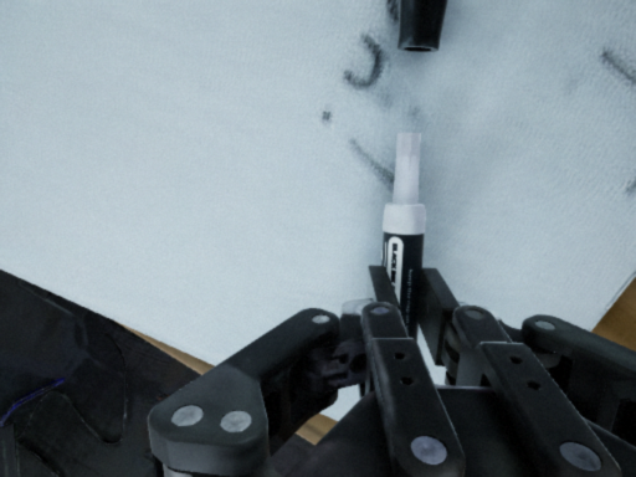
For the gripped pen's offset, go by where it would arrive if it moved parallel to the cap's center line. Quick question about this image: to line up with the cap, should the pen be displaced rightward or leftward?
It should be displaced leftward.
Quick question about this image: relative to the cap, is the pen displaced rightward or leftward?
It's displaced rightward.
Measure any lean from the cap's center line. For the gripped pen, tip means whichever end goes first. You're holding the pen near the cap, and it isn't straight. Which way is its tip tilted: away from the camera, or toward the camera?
away
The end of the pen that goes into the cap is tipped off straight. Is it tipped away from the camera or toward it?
away
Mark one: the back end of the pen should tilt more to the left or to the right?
left
